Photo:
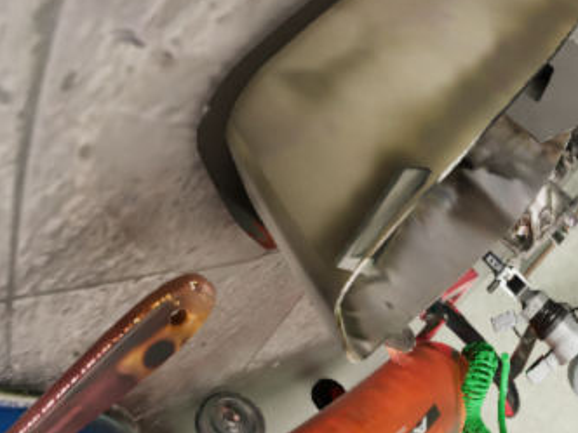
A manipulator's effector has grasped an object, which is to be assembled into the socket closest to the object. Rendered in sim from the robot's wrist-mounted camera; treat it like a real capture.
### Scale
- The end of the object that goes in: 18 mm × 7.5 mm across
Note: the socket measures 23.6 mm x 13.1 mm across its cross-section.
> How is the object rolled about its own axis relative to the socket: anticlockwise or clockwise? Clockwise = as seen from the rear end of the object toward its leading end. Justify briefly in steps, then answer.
Across its leading end, its midline runs from (202, 273) to (216, 290)
Matched to the socket, that would run from (206, 276) to (212, 287)
So it's rolled about 22° anticlockwise
So: Anticlockwise
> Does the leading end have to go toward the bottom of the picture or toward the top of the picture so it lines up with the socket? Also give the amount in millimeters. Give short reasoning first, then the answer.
Leading end at (209, 281), socket at (536, 79)
Gap along the axis ≈ 190.0 mm
Pushed straight in, it lands at (536, 78)
Its miss has a component of 0.3 px toward the top of the picture
Scale that way ≈ 1.98 px/mm
Offset = 0.3 / 1.98 = 0.2 mm
So: Down, 0.2 mm
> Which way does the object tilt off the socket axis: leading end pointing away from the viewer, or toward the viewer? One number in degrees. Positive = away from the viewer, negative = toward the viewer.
-4
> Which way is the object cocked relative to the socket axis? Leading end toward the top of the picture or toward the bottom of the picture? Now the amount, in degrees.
Up, 11 deg
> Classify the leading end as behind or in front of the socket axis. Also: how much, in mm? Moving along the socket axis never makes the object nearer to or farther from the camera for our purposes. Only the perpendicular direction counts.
Behind, 0.2 mm
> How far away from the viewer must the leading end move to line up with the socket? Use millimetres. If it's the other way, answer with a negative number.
-0.2
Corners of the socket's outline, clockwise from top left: (534, 53), (555, 68), (538, 103), (519, 89)
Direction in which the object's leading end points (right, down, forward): [0.73, -0.65, 0.20]
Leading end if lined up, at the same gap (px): (209, 282)
